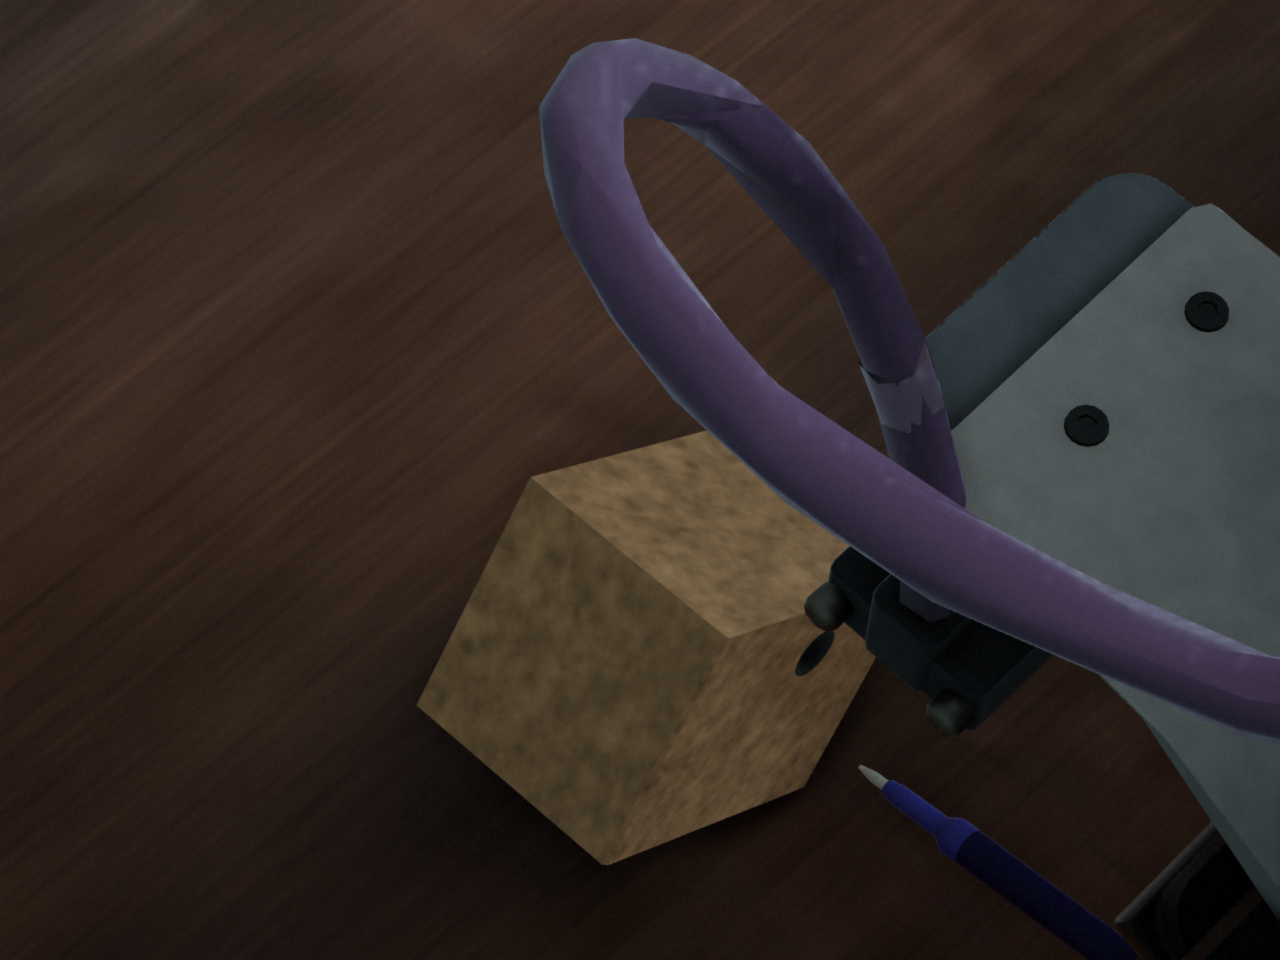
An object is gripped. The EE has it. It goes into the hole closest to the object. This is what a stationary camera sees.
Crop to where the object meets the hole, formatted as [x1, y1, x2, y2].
[670, 570, 1040, 940]
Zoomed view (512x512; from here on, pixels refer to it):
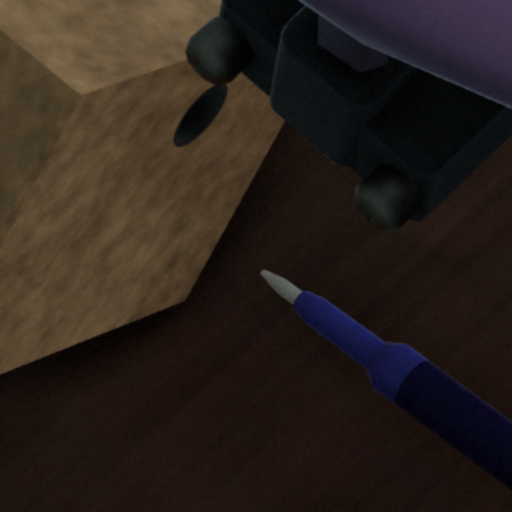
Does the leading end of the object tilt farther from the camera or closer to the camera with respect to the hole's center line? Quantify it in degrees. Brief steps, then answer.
If it were straight, the object would be seen about 72° from end-on
It's seen about 65° from end-on
Its rear end leans 72 - 65 = 7° closer to the camera, so its leading end points farther from the camera
Answer: Farther, 7°
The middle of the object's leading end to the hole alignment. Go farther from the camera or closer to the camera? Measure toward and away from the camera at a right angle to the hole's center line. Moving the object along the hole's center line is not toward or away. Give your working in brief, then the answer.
Leading end at (262,272), hole at (200,115)
Gap along the axis ≈ 17.1 mm
Pushed straight in, it lands at (136,168)
Its miss has a component of 16.5 px closer to the camera
Scale that way ≈ 3.37 px/mm
Offset = 16.5 / 3.37 = 4.9 mm
Answer: Farther
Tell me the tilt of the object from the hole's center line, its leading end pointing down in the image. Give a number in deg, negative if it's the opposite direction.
3
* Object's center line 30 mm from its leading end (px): (491,441)
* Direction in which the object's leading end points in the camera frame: [-0.71, -0.51, 0.49]
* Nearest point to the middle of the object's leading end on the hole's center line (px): (327,217)
